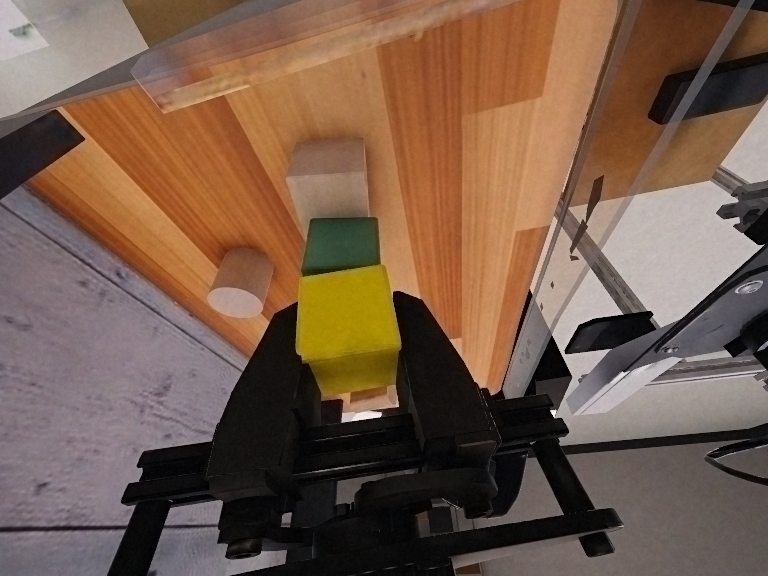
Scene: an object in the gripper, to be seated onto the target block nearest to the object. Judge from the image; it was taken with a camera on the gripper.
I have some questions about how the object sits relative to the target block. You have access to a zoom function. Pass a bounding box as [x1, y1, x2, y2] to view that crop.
[260, 200, 440, 380]
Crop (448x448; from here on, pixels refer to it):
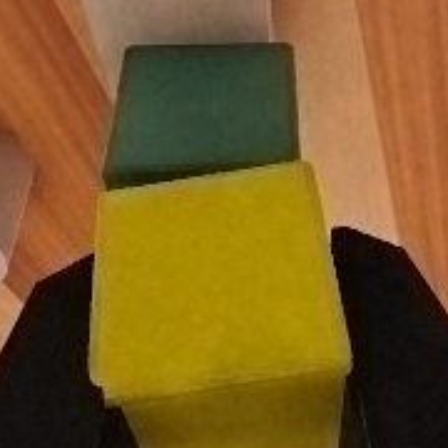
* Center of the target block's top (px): (210, 236)
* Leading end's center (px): (223, 235)
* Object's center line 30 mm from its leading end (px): (239, 431)
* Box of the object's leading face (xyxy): [95, 153, 326, 302]
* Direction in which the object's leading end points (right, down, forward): [-0.14, -0.76, 0.63]
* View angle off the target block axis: 52 degrees
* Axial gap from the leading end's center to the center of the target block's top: 0.3 cm
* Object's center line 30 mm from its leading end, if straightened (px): (215, 433)

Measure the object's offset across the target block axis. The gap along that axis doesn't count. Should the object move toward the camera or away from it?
away

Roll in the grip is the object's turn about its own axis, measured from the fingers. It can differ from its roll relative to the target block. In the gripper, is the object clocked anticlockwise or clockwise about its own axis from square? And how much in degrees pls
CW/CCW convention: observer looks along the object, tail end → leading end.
Anticlockwise, 6 degrees

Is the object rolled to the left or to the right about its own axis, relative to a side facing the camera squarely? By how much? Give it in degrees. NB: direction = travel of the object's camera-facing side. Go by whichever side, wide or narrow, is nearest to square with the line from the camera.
Left, 7 degrees

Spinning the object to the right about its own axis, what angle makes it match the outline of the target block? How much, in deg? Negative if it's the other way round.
5

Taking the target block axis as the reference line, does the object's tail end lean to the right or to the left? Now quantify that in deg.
Right, 5 degrees

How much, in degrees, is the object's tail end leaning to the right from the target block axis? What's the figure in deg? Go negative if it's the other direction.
5
